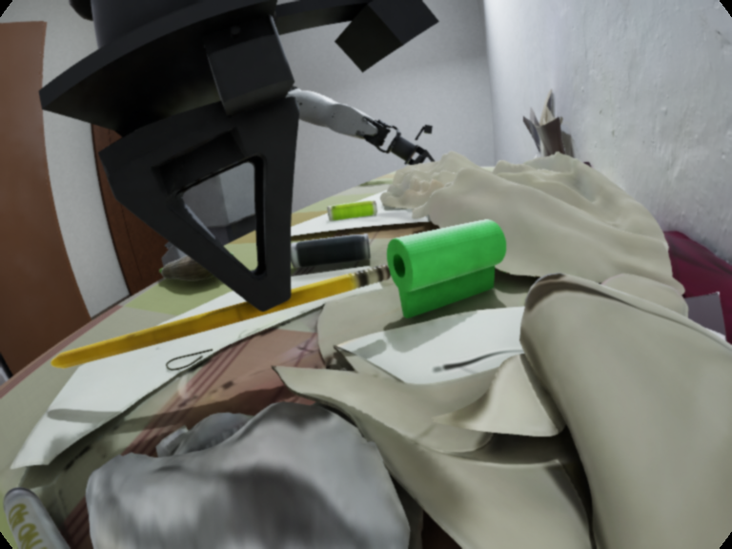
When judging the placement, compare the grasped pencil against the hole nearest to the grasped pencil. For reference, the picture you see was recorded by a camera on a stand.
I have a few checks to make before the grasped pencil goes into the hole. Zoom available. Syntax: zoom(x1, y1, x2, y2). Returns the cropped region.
zoom(340, 210, 460, 330)
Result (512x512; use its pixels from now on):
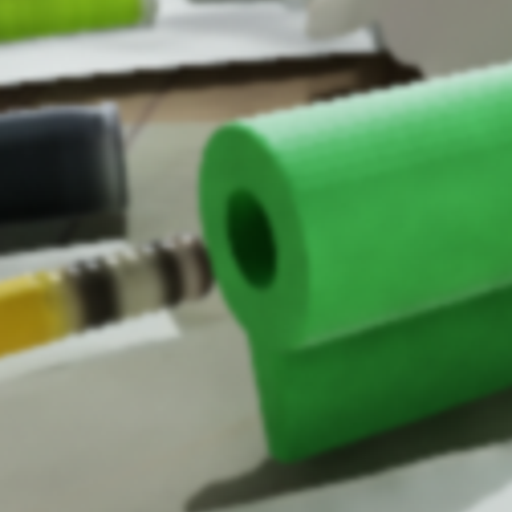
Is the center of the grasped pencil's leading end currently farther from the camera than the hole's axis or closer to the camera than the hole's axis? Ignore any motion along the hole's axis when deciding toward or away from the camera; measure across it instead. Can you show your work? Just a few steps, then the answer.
Leading end at (199, 264), hole at (250, 239)
Gap along the axis ≈ 9.1 mm
Pushed straight in, it lands at (270, 246)
Its miss has a component of 17.5 px closer to the camera
Scale that way ≈ 3.69 px/mm
Offset = 17.5 / 3.69 = 4.7 mm
Answer: closer
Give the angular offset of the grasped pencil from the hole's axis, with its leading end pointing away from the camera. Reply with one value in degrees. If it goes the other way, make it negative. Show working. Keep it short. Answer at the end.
Leading end at (199, 264)
20 mm back along its center line: (32, 311)
If it were straight, that would be at (32, 308)
The difference has a component of 0.4 px farther from the camera
At about 2.43 px/mm, that's 0.4 / 2.43 = 0.2 mm
Its rear end leans asin(0.2 / 20) = 1° that way, so its leading end points closer to the camera
Answer: -1
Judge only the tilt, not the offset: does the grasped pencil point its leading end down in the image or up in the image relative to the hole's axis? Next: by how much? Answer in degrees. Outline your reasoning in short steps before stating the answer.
Leading end at (199, 264)
20 mm back along its center line: (32, 311)
If it were straight, that would be at (32, 308)
The difference has a component of 2.9 px down in the image
At about 9.32 px/mm, that's 2.9 / 9.32 = 0.3 mm
Its rear end leans asin(0.3 / 20) = 1° that way, so its leading end points up in the image
Answer: up, 1°
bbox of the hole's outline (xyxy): [225, 187, 276, 290]
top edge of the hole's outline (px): (237, 187)
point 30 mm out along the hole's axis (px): (11, 300)
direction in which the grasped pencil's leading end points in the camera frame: [0.92, -0.25, 0.31]
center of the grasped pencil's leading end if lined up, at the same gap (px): (181, 257)
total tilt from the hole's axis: 1°
